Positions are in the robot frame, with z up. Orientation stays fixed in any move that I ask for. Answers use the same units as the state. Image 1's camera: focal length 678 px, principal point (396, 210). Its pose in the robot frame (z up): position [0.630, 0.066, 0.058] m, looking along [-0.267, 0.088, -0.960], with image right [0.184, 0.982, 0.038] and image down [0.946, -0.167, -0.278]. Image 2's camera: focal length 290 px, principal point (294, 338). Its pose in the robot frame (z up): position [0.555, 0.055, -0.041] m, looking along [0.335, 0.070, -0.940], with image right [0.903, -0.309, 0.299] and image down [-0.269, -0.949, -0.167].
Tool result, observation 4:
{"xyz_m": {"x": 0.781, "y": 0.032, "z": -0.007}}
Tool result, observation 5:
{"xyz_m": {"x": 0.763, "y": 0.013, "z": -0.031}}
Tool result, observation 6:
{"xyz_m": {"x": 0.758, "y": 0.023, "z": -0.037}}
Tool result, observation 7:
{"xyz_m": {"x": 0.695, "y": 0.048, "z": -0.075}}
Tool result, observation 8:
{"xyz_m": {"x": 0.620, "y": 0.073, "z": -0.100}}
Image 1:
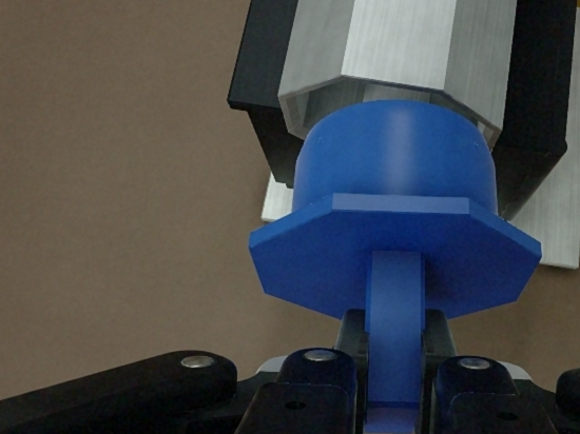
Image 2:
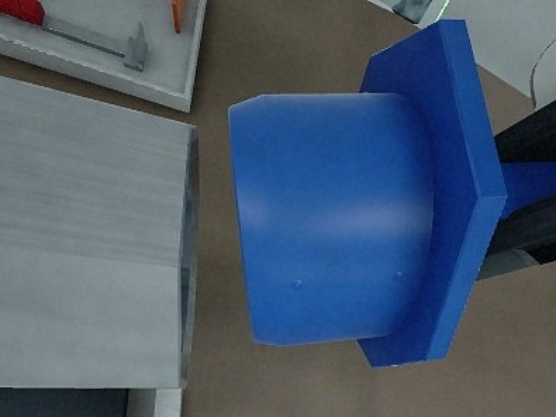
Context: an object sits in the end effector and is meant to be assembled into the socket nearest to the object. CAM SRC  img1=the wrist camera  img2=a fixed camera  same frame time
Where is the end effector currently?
{"x": 0.620, "y": 0.073, "z": -0.100}

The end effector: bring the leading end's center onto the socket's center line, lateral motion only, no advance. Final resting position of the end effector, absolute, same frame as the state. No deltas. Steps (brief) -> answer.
Now at {"x": 0.620, "y": 0.073, "z": -0.100}
Move by {"x": -0.001, "y": -0.003, "z": -0.012}
x: 0.620 - 0.001 = 0.619
y: 0.073 - 0.003 = 0.070
z: -0.100 - 0.012 = -0.112
So: {"x": 0.619, "y": 0.070, "z": -0.112}
